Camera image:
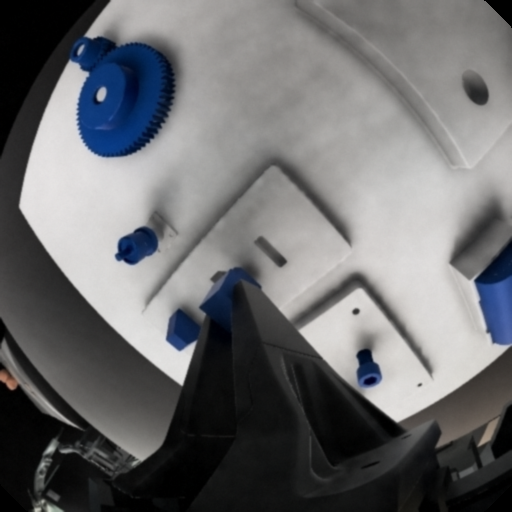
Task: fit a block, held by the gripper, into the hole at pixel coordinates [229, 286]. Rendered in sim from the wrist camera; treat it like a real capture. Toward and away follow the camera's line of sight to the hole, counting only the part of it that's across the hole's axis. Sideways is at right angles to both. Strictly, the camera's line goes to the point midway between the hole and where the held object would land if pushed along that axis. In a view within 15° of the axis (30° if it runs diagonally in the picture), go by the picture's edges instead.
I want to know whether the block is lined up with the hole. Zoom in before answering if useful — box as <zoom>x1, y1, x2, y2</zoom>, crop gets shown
<zoom>170, 220, 310, 360</zoom>
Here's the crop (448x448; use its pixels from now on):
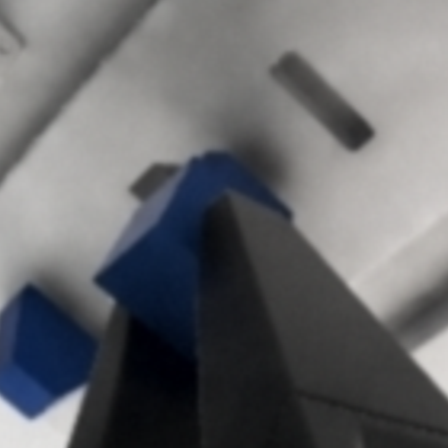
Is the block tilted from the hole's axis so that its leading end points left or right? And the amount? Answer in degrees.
Left, 2°
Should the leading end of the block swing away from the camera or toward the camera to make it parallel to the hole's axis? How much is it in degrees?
Away, 2°
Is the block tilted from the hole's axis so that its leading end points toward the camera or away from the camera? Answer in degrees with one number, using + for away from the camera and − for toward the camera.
-2
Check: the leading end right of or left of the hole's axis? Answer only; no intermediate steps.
Right
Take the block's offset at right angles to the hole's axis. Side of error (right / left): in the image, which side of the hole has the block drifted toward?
Right
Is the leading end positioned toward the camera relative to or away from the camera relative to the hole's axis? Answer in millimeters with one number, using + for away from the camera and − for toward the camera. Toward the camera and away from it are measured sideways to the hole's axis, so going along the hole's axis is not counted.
-8.8
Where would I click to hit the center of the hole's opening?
(191, 212)
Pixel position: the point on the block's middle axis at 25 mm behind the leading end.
(195, 312)
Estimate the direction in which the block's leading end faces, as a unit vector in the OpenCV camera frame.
[0.17, -0.41, 0.90]
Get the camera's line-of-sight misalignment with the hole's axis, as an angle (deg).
34°
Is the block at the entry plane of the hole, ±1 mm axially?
No
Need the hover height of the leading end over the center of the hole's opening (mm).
4.7 mm
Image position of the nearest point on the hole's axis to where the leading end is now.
(182, 227)
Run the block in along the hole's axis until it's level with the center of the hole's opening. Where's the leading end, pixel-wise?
(248, 184)
